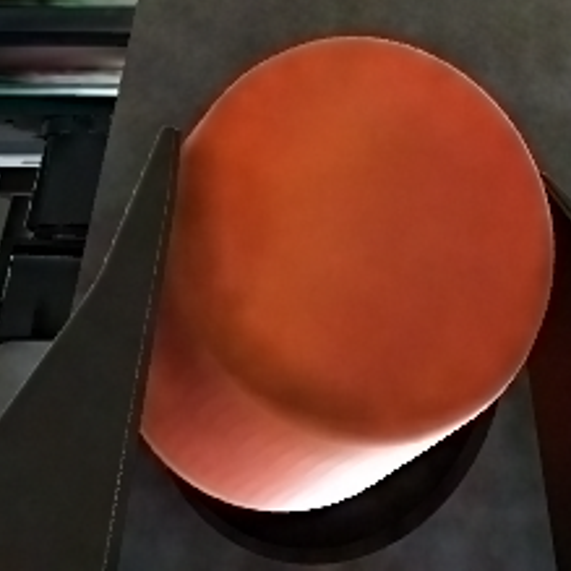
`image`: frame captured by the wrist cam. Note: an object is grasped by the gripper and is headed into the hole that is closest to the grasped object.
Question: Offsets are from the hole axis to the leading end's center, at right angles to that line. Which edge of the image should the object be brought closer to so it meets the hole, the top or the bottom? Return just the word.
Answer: bottom

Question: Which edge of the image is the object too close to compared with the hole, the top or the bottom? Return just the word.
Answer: top

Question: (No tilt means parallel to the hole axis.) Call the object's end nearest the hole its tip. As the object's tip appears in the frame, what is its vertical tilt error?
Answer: Tip tilted down

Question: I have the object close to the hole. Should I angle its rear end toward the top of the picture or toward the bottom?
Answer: Bottom

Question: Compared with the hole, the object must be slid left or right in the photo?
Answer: Right

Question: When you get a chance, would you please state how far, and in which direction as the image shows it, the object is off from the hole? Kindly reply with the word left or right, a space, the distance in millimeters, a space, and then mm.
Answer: left 8.6 mm

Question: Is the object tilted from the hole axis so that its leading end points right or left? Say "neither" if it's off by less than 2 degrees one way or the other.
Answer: left

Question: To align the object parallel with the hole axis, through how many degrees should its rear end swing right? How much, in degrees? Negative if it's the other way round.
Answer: -9.3

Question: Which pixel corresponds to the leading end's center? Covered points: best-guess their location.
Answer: (299, 278)

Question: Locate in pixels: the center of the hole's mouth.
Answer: (333, 326)

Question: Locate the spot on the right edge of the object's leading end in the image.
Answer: (463, 288)

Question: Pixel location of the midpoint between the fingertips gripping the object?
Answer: (357, 159)

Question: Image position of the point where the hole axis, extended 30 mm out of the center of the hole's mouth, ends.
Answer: (349, 326)

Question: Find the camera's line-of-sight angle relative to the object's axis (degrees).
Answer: 20.2 degrees

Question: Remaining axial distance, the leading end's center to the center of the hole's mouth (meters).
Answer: Hard to tell from nearly end-on: roughly 0.0000 to 0.0190 m. A side view would help.

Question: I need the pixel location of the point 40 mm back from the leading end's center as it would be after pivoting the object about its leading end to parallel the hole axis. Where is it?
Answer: (312, 264)

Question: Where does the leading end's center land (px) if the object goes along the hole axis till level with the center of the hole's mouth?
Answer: (296, 281)

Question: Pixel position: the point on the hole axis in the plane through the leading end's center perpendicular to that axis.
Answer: (338, 326)
